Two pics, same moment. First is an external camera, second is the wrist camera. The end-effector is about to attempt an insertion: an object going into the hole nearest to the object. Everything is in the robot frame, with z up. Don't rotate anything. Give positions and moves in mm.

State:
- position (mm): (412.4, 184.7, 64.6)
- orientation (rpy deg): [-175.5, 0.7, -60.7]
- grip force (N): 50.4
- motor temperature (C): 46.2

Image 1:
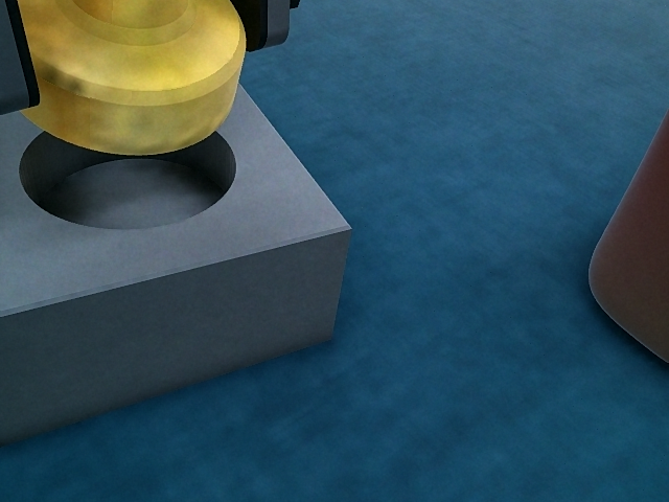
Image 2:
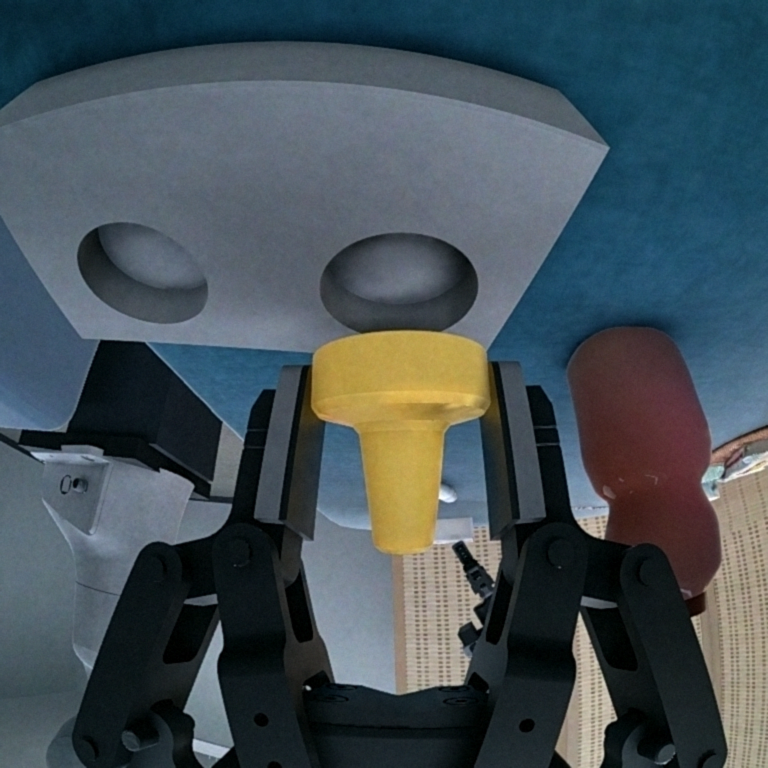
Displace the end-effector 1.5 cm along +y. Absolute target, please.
(412.4, 199.7, 64.6)
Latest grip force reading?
50.4 N
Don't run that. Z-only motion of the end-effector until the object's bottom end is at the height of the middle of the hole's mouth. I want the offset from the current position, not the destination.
(0.0, 0.0, -20.3)
